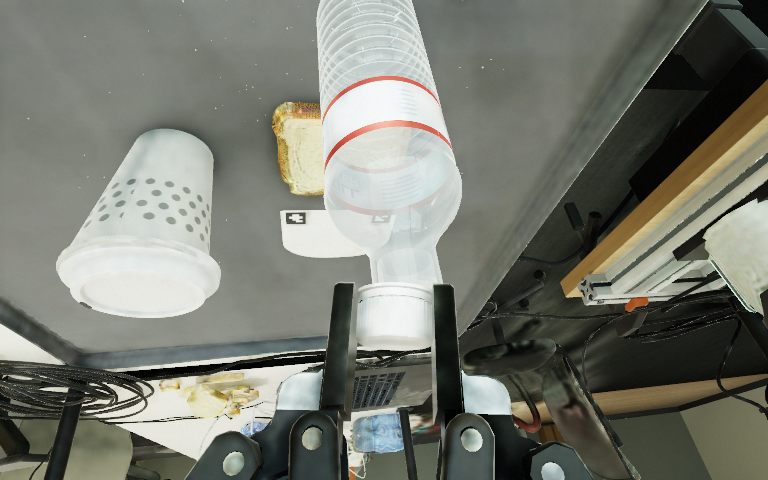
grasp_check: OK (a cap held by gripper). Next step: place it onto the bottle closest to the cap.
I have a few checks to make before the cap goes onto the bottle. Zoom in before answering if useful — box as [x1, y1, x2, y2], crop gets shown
[290, 260, 490, 460]
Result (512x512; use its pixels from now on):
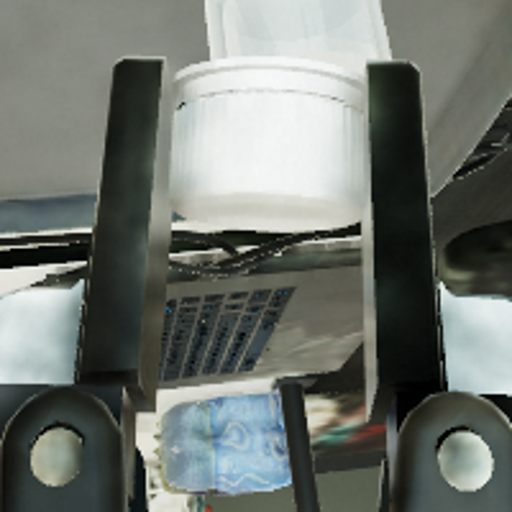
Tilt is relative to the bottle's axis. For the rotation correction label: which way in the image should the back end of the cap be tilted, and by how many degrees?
Right, 10°
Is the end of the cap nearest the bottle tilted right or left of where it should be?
right
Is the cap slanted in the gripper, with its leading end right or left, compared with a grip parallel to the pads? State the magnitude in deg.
1 deg right
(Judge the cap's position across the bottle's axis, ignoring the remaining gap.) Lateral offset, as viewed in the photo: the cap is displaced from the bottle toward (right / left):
Left
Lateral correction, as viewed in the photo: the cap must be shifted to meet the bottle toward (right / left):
Right
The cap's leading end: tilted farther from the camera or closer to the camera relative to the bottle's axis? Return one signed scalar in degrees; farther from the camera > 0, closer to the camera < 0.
-6
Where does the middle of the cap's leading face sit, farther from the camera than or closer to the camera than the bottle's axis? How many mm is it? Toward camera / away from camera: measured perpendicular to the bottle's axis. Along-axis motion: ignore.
16.2 mm closer
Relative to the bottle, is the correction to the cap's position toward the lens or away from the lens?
Away from the lens
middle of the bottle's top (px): (307, 86)
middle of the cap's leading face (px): (272, 87)
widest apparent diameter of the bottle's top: 151 px
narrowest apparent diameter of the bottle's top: 63 px
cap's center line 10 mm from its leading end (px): (269, 163)
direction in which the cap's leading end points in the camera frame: [0.05, -0.90, 0.43]
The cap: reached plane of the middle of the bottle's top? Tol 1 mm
no
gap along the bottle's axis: 6.7 mm
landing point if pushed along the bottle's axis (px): (265, 42)
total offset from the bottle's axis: 16.9 mm
